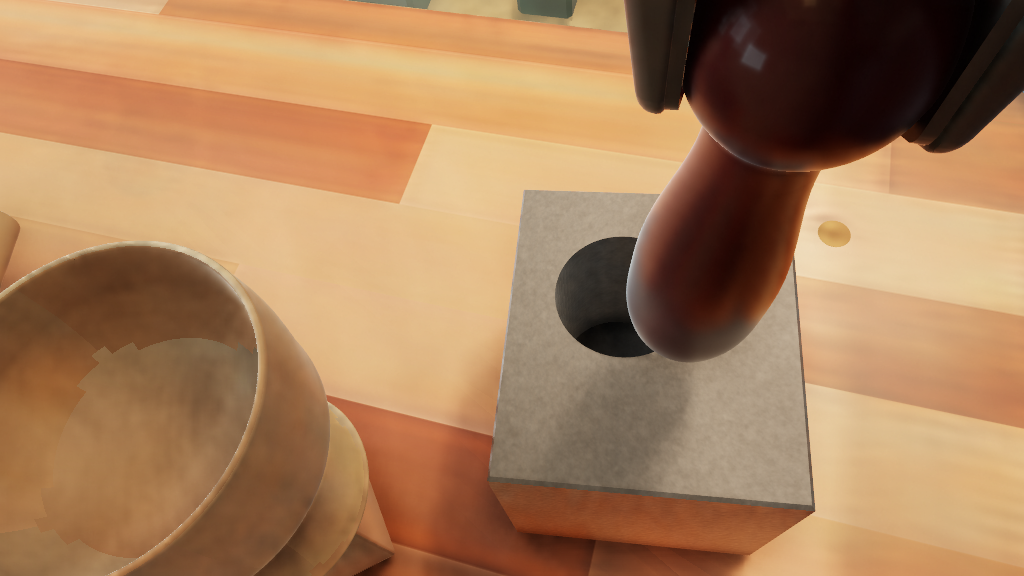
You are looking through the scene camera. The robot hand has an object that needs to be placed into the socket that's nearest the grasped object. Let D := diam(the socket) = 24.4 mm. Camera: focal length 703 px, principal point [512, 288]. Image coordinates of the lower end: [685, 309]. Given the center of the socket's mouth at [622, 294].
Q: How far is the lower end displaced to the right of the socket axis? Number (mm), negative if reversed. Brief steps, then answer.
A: Lower end at [685, 309], socket at [622, 294]
Gap along the axis ≈ 15.0 mm
Pushed straight in, it lands at [675, 347]
Its miss has a component of 60.6 px to the right
Scale that way ≈ 5.8 px/mm
Offset = 60.6 / 5.8 = 10.4 mm
So: 10.4
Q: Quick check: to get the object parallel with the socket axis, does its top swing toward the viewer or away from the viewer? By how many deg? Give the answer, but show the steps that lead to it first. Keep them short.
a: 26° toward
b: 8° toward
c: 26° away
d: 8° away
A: If it were straight, the object would be seen about 27° from end-on
It's seen about 19° from end-on
Its top leans 27 - 19 = 8° toward the viewer, so its lower end points away from the viewer
So: d
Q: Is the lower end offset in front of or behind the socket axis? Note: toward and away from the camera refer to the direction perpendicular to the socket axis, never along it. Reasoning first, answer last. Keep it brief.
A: Lower end at [685, 309], socket at [622, 294]
Gap along the axis ≈ 15.0 mm
Pushed straight in, it lands at [675, 347]
Its miss has a component of 44.0 px toward the viewer
Scale that way ≈ 5.14 px/mm
Offset = 44.0 / 5.14 = 8.6 mm
So: In front
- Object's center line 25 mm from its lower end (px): [714, 247]
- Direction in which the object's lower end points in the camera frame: [0.10, 0.32, 0.94]
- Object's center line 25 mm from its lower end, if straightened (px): [709, 219]
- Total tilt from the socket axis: 9°
